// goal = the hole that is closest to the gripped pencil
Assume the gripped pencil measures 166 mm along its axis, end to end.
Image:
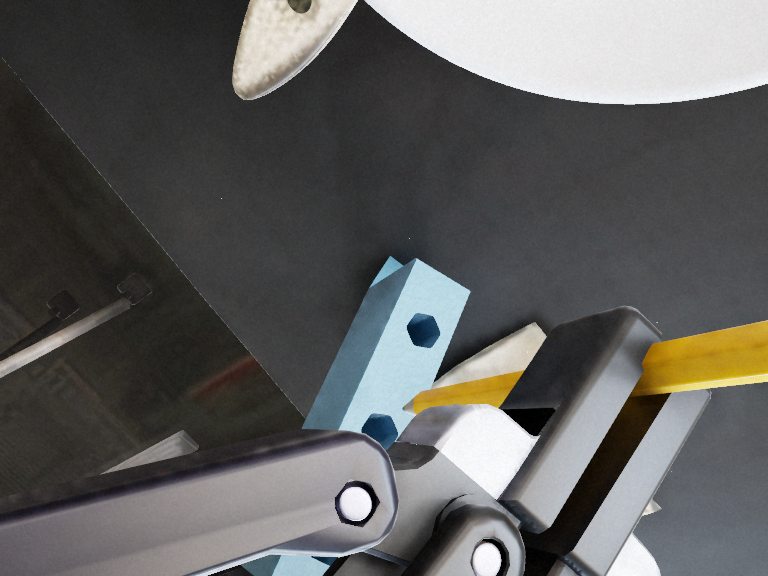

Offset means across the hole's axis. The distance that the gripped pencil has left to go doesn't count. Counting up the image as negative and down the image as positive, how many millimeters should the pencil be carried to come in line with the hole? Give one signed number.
+5.8 mm
